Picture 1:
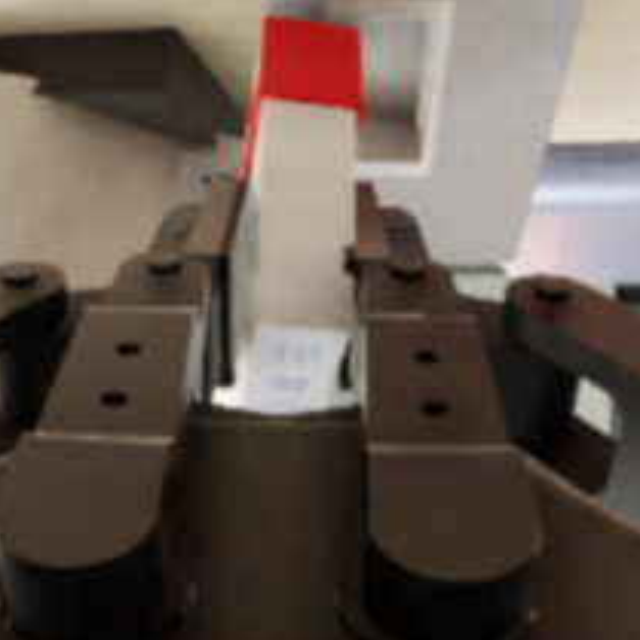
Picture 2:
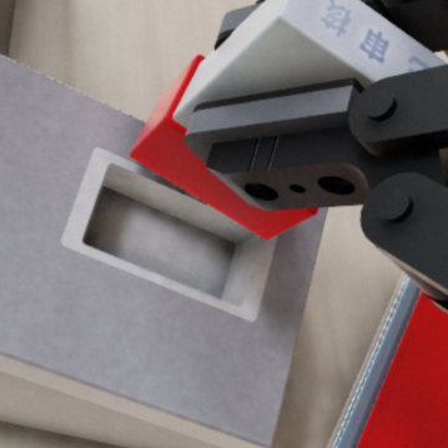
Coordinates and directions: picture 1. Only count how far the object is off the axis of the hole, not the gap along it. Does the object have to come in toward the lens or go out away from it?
out

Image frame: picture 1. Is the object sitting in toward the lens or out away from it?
in

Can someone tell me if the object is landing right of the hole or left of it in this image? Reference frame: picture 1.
It's landing left of it.

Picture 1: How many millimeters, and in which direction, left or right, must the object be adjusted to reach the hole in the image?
17.1 mm, right

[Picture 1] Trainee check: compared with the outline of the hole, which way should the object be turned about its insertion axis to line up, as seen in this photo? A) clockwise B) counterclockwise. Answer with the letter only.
B
